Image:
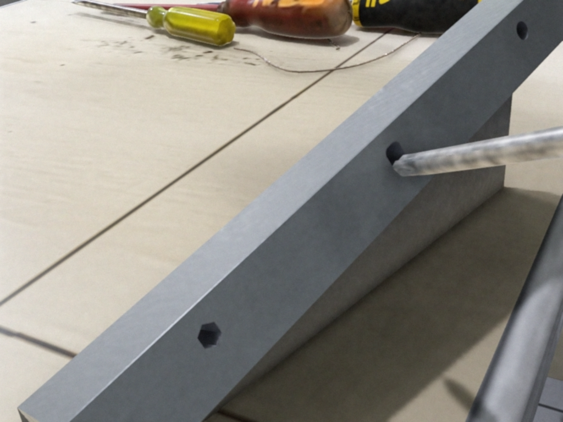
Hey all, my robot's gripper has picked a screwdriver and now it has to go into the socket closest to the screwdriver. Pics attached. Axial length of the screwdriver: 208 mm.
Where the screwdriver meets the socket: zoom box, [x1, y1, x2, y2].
[330, 90, 470, 230]
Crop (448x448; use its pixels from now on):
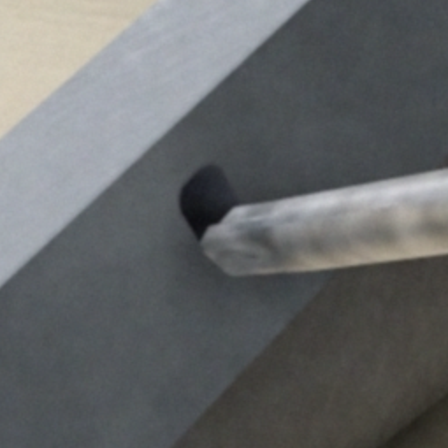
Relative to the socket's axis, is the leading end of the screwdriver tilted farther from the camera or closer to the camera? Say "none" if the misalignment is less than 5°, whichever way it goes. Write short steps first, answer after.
Leading end at [206, 245]
20 mm back along its center line: [340, 224]
If it were straight, that would be at [395, 213]
The difference has a component of 48.6 px closer to the camera
At about 9.25 px/mm, that's 48.6 / 9.25 = 5.3 mm
Its rear end leans asin(5.3 / 20) = 15° that way, so its leading end points farther from the camera
So: farther
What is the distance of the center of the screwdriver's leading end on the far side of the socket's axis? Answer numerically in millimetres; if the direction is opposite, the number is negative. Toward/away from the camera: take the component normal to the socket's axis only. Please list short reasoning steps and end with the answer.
Leading end at [206, 245], socket at [210, 204]
Gap along the axis ≈ 2.7 mm
Pushed straight in, it lands at [183, 249]
Its miss has a component of 33.7 px closer to the camera
Scale that way ≈ 8.73 px/mm
Offset = 33.7 / 8.73 = 3.9 mm
So: -3.9
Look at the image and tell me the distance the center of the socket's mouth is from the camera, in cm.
19.0 cm
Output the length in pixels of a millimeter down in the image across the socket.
12.0
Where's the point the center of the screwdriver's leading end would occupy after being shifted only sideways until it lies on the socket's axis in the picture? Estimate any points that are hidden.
[233, 200]
